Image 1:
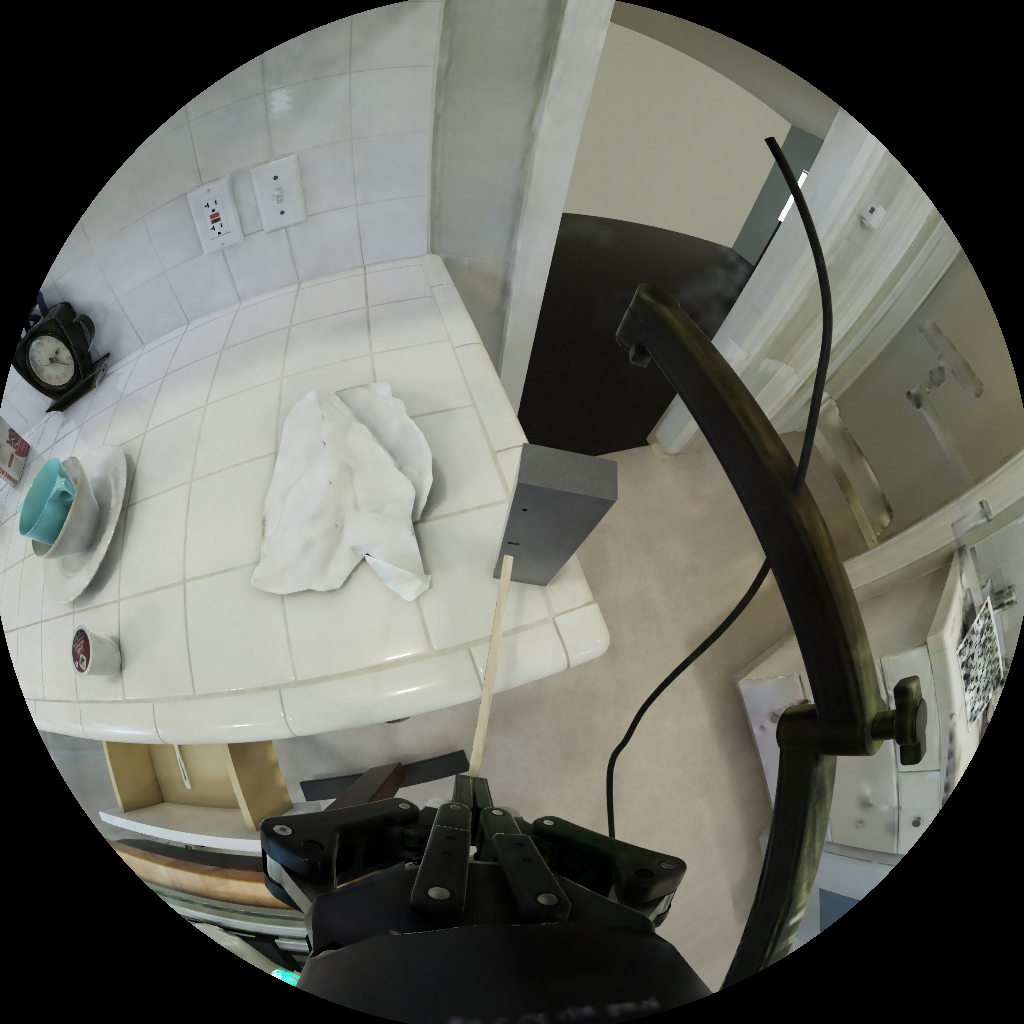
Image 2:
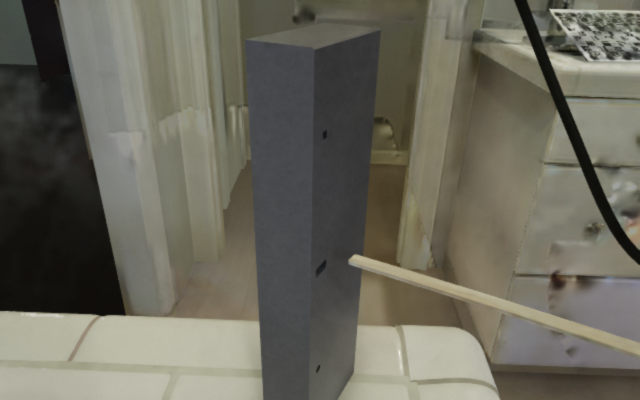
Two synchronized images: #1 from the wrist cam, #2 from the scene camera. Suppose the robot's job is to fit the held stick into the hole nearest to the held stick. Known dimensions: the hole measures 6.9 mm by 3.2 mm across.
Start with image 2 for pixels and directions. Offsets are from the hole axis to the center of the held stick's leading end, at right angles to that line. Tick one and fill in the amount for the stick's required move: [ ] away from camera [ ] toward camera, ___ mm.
Away from camera, 7 mm

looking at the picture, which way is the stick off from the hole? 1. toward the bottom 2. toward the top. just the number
2

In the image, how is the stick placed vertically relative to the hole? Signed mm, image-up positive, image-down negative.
+6 mm
